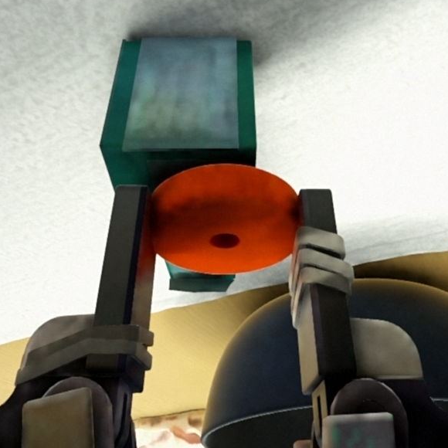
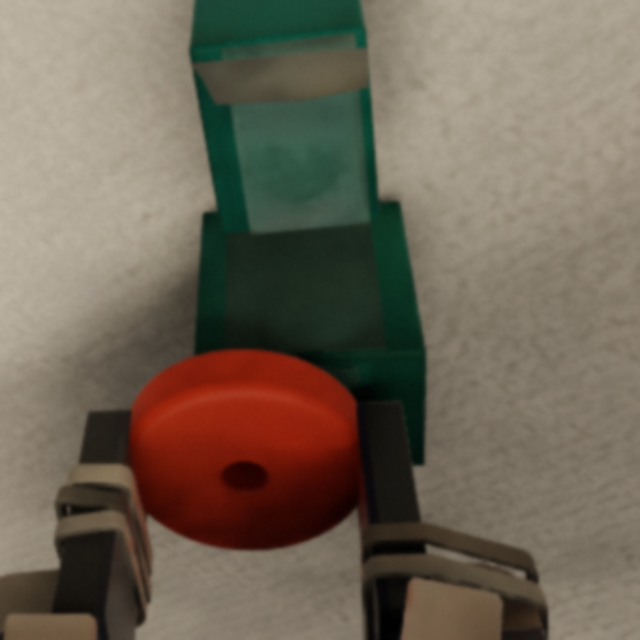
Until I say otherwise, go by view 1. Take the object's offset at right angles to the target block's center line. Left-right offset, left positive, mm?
-10.3 mm
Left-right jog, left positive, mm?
10.3 mm
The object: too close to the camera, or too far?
Too far
